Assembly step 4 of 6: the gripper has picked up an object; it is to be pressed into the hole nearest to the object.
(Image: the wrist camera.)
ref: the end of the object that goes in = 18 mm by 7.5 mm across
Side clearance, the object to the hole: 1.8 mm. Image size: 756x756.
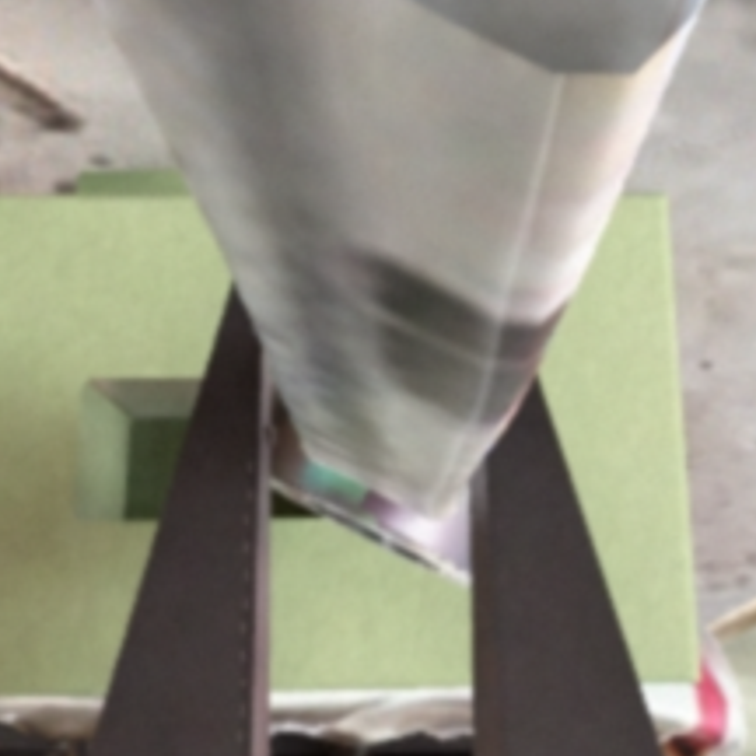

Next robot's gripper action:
Roll the object 27° anticlockwise, as seen from its tail end. Move the object 14 mm to the left and 4 mm toward the top of the picture. Then push it straight in.

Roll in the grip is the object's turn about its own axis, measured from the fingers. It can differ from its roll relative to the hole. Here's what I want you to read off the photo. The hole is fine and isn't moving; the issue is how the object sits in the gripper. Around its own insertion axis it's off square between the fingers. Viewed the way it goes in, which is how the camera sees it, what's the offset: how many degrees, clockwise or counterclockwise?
27 degrees clockwise

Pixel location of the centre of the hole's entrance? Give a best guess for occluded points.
x=211, y=447

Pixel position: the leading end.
x=383, y=483

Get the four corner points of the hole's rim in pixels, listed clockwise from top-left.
x=83, y=378, x=345, y=376, x=343, y=517, x=71, y=521
